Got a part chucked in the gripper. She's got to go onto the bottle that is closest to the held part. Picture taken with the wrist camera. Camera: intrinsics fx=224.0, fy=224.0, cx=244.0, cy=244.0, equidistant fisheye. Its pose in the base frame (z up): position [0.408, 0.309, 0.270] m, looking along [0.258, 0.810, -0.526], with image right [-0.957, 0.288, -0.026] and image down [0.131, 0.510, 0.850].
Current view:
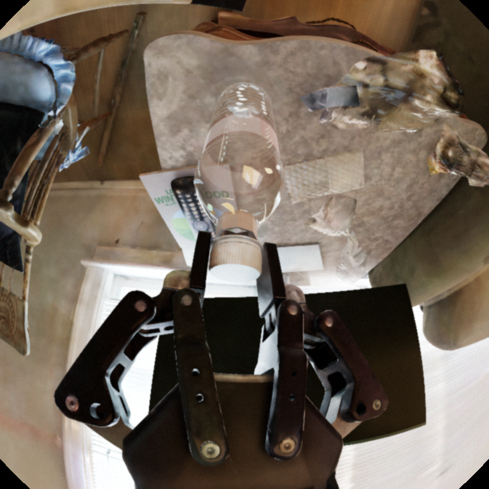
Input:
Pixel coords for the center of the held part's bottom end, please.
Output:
(236, 248)

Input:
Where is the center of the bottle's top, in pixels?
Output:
(236, 239)

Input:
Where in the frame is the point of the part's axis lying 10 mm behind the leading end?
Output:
(235, 264)

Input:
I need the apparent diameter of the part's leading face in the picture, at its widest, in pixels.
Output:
54

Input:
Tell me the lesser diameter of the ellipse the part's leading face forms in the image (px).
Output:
26

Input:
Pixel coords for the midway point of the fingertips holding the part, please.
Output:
(235, 248)

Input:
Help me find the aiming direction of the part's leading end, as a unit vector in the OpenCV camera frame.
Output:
[0.04, -0.87, 0.49]

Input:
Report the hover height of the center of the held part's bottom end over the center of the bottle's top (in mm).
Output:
6.3

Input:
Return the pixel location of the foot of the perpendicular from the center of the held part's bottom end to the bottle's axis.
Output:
(235, 248)

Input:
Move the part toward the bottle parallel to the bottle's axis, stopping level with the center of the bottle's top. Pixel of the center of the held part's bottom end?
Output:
(236, 239)

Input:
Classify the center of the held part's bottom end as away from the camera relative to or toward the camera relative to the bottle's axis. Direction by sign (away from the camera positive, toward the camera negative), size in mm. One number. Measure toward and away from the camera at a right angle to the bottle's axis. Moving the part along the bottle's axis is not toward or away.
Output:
-0.1

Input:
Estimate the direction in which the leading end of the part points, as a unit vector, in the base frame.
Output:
[-0.03, -0.04, -1.00]

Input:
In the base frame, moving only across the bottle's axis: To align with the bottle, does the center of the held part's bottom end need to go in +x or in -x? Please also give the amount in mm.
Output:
0.3 mm +x

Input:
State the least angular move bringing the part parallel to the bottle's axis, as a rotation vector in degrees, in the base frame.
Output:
[2, -1, 0]

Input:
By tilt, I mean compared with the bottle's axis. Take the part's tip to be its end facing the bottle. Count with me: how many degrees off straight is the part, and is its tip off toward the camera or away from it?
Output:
3 degrees, toward the camera.

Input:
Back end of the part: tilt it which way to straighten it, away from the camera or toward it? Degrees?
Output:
Toward the camera, 3°

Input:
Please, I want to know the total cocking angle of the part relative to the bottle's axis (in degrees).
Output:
3

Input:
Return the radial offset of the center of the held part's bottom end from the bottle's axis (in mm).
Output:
0.3
